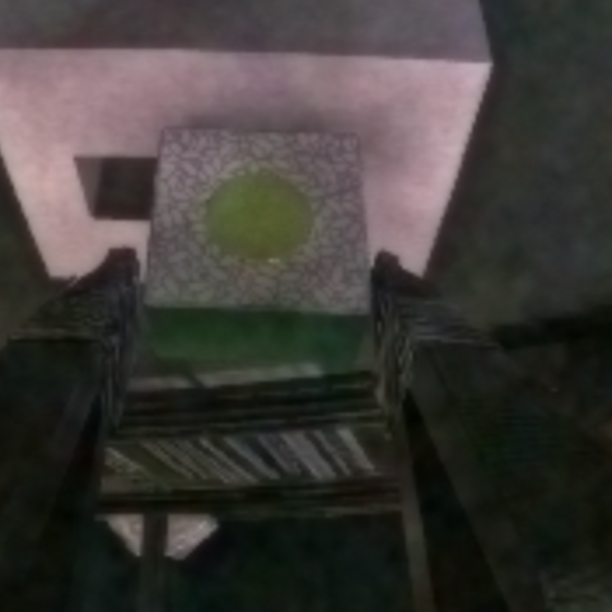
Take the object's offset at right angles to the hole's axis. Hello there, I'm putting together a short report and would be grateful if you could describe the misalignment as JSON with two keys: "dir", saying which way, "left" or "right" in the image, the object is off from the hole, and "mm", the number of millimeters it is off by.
{"dir": "right", "mm": 16.8}

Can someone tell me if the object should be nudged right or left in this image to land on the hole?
It should be nudged left.

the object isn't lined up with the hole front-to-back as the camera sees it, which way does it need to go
back, away from the camera

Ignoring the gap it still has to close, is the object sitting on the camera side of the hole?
Yes
